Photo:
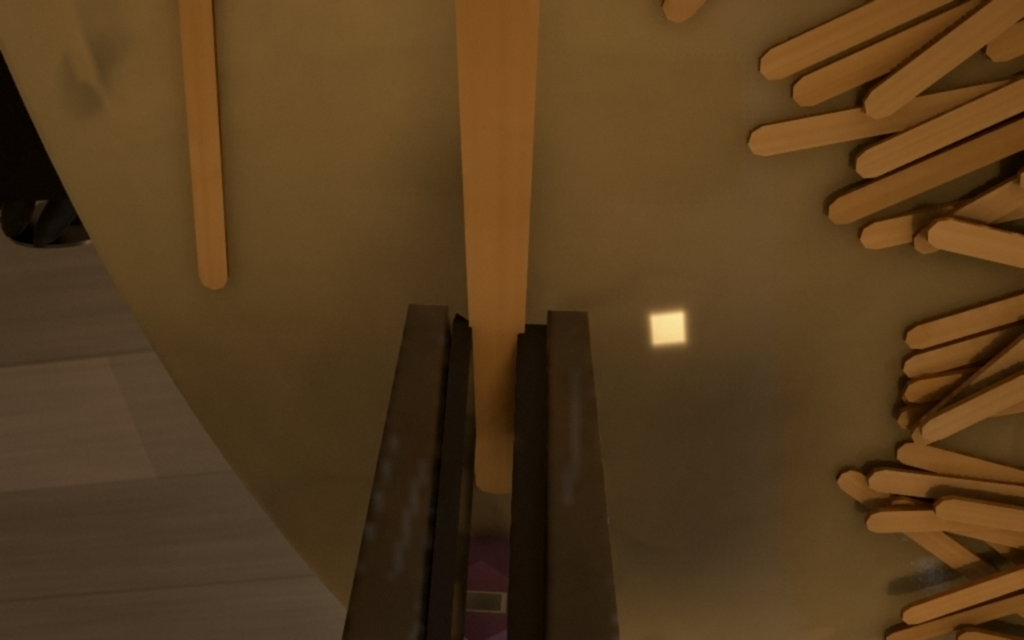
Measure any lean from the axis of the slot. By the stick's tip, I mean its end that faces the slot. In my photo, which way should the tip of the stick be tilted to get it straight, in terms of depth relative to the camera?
Toward the camera
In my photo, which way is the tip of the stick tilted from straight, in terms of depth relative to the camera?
Away from the camera
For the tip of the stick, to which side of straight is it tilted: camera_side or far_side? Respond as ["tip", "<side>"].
["tip", "far_side"]
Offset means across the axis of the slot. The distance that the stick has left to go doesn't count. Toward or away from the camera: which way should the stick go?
Toward the camera
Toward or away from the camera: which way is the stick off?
Away from the camera
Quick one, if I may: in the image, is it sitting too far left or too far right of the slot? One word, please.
right
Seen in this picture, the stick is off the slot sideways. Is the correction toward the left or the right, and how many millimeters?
Toward the left, 2.2 mm
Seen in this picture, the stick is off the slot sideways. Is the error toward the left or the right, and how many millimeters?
Toward the right, 2.2 mm
